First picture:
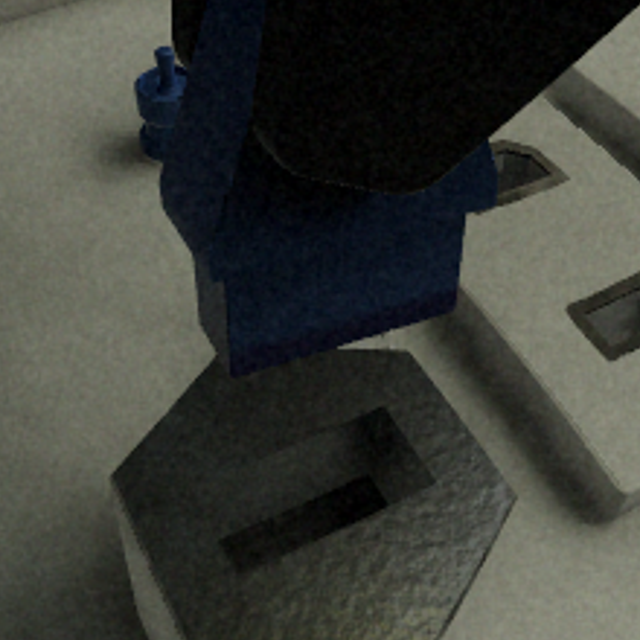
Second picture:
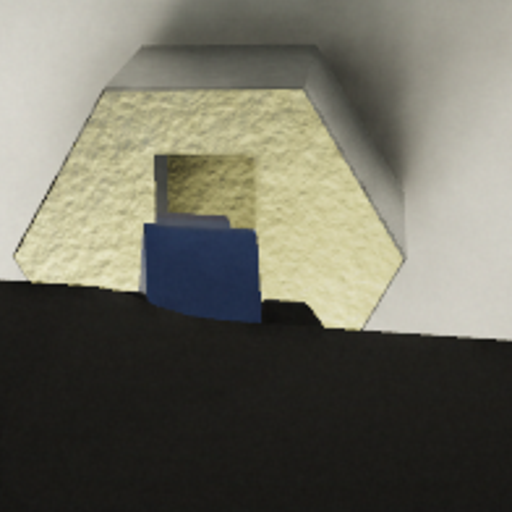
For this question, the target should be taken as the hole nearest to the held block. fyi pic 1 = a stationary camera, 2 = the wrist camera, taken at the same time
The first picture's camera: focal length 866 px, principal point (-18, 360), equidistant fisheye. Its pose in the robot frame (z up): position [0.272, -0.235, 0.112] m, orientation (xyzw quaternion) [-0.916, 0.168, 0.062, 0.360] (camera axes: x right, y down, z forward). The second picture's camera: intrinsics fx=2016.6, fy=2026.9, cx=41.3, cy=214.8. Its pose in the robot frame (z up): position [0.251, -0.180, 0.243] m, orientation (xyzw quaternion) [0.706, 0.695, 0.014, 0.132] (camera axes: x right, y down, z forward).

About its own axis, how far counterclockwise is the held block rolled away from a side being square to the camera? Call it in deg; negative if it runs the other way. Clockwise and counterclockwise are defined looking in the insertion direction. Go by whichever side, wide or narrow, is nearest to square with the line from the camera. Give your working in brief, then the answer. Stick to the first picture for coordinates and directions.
Across its leading end, its midline runs from (214, 349) to (433, 285)
Square to the camera, that would run from (207, 312) to (450, 321)
So it's rolled about 27° counterclockwise
Answer: 27
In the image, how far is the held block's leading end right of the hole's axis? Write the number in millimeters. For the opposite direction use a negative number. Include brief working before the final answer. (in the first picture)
Leading end at (329, 316), hole at (315, 486)
Gap along the axis ≈ 23.8 mm
Pushed straight in, it lands at (310, 487)
Its miss has a component of 5.7 px left
Scale that way ≈ 10.31 px/mm
Offset = 5.7 / 10.31 = 0.6 mm
Answer: -0.6
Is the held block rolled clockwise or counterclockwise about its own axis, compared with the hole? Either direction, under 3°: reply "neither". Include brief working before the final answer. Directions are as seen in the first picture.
Across its leading end, its midline runs from (214, 349) to (433, 285)
Matched to the hole, that would run from (218, 356) to (427, 280)
So it's rolled about 5° clockwise
Answer: Clockwise
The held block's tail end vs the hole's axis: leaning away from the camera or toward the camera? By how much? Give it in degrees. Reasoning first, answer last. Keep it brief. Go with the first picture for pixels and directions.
If it were straight, the held block would be seen about 43° from end-on
It's seen about 51° from end-on
Its tail end leans 51 - 43 = 8° away from the camera, so its leading end points toward the camera
Answer: Away, 8°
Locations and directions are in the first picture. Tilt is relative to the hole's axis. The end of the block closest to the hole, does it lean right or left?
It leans right.
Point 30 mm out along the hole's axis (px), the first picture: (342, 253)
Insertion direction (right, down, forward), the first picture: [0.23, 0.64, 0.73]
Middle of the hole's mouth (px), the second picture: (205, 258)
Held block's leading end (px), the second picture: (184, 311)
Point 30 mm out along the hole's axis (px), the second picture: (176, 335)
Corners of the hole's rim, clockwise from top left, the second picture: (153, 153), (254, 153), (256, 361), (158, 359)
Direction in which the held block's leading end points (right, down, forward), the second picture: [0.02, -0.25, 0.97]
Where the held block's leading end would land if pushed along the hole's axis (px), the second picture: (206, 252)
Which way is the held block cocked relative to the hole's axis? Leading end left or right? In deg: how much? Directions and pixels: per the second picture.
Left, 9°
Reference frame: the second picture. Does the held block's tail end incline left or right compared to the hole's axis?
Right
